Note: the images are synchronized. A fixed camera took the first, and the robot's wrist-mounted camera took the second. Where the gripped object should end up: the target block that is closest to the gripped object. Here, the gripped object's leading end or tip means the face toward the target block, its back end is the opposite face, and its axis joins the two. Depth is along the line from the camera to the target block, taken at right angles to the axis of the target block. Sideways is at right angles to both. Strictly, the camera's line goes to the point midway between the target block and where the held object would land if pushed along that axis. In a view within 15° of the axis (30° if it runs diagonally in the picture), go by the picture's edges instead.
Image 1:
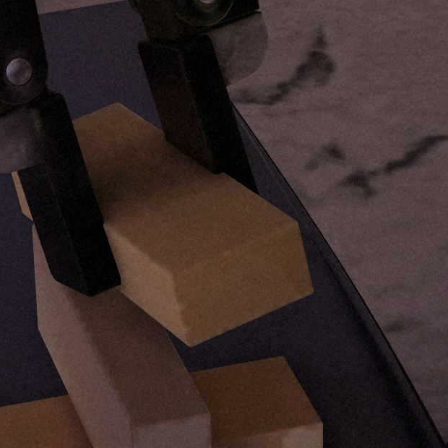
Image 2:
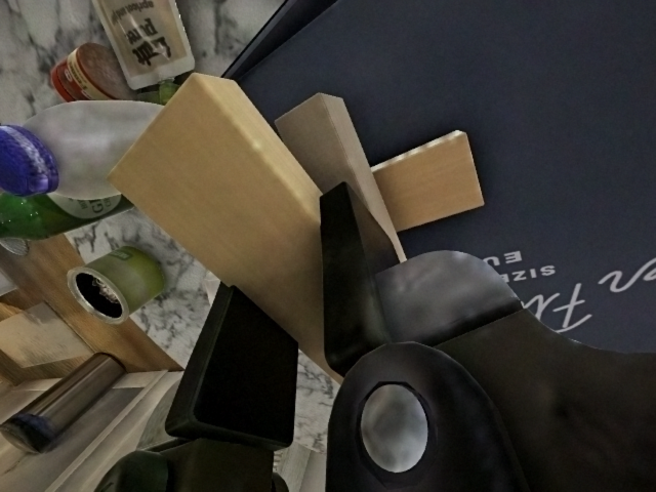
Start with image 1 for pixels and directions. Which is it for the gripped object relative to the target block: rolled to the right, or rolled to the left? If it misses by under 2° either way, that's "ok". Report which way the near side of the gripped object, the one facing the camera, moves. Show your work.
Across its leading end, its midline runs from [100, 277] to [219, 226]
Matched to the target block, that would run from [96, 272] to [224, 230]
So it's rolled about 10° to the right
Answer: right
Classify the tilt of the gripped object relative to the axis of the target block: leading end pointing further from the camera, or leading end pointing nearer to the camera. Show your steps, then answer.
Leading end at [160, 251]
10 mm back along its center line: [148, 204]
If it were straight, that would be at [159, 205]
The difference has a component of 2.2 px further from the camera
At about 2.75 px/mm, that's 2.2 / 2.75 = 0.8 mm
Its back end leans asin(0.8 / 10) = 5° that way, so its leading end points nearer to the camera
Answer: nearer
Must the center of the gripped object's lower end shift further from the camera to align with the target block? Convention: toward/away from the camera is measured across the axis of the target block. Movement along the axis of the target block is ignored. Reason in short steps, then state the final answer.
Image 1: leading end at [160, 251], target block at [116, 312]
Image 2: leading end at [309, 253], target block at [354, 235]
Let g be the gap along the axis, d the offset away from image 1's camera, and s the offset to the right in image 1
s ≈ 8.8 mm
In image 1 it looks 10.9 mm out along the axis: 0.84 g + 0.54 d - 0.01 s = 10.9
In image 2 it looks -8.7 mm across the axis (right is positive): 0.51 d - 0.86 s = -8.7
Solving: g = 14.5 mm, d = -2.2 mm
Answer: yes
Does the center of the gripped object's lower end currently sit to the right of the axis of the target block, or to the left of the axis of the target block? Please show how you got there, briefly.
Leading end at [160, 251], target block at [116, 312]
Gap along the axis ≈ 14.4 mm
Pushed straight on, it lands at [163, 317]
Its miss has a component of 46.6 px to the right
Scale that way ≈ 5.31 px/mm
Offset = 46.6 / 5.31 = 8.8 mm
Answer: right
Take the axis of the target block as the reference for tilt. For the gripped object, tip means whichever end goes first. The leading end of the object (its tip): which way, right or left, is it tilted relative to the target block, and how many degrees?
Right, 11°
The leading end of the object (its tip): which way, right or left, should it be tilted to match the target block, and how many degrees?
Left, 11°
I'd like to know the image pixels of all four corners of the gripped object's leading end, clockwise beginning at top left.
[21, 213], [135, 166], [315, 293], [190, 349]
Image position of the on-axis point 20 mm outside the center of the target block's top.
[112, 221]
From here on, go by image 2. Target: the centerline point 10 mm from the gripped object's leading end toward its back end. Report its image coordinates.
[303, 276]
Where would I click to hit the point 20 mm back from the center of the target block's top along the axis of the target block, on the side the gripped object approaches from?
[338, 271]
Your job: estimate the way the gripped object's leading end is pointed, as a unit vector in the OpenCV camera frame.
[0.07, -0.49, 0.87]
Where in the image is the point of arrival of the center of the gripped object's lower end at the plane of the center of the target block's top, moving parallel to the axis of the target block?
[324, 231]
